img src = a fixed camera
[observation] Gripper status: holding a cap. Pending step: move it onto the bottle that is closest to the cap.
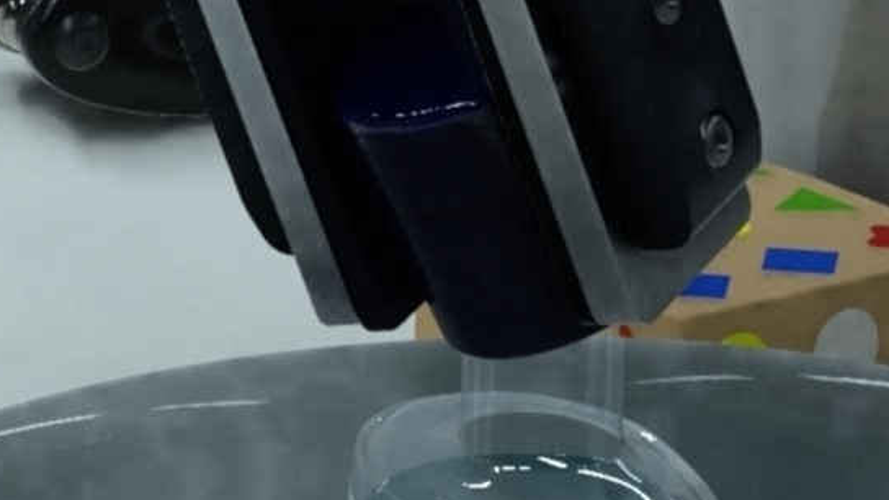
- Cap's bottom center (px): x=562, y=284
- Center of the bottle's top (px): x=538, y=437
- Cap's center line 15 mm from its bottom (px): x=501, y=150
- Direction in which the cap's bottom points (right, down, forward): [0.39, 0.80, 0.46]
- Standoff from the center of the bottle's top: 14 mm
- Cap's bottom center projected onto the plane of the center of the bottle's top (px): x=557, y=431

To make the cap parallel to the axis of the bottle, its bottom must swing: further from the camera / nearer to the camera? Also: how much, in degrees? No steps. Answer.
12° nearer

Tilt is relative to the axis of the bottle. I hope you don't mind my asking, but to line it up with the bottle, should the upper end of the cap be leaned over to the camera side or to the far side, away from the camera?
Far side

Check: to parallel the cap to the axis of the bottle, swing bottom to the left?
Yes

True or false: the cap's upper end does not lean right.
true

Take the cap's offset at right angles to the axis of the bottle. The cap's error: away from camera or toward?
Away from the camera.

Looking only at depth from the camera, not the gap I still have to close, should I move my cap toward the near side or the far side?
Toward the near side.
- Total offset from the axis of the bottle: 2 mm
